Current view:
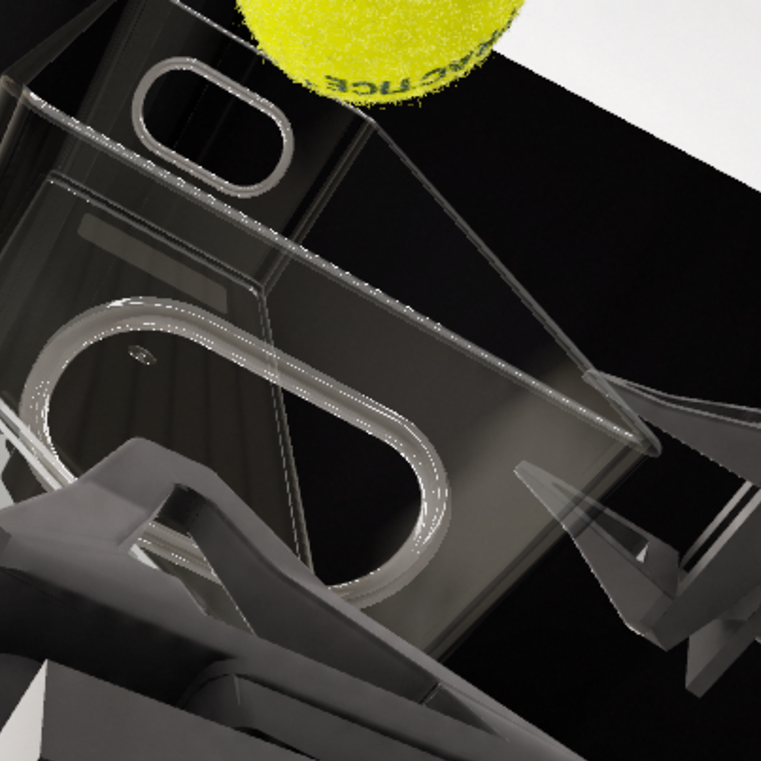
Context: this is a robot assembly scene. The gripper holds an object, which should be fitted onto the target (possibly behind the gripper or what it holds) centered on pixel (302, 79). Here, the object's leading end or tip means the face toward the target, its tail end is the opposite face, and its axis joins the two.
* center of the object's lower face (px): [285, 109]
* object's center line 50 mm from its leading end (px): [179, 290]
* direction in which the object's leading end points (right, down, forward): [0.48, -0.77, -0.43]
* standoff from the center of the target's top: 0.74 cm
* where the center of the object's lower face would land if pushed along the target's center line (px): [302, 79]
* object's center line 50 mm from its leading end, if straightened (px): [179, 294]

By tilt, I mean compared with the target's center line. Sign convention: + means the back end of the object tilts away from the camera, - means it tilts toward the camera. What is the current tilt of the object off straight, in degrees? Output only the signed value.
+3

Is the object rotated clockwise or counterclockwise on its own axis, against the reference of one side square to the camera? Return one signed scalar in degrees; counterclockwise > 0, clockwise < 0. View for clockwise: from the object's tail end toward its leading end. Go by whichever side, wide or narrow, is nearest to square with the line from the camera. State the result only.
-9
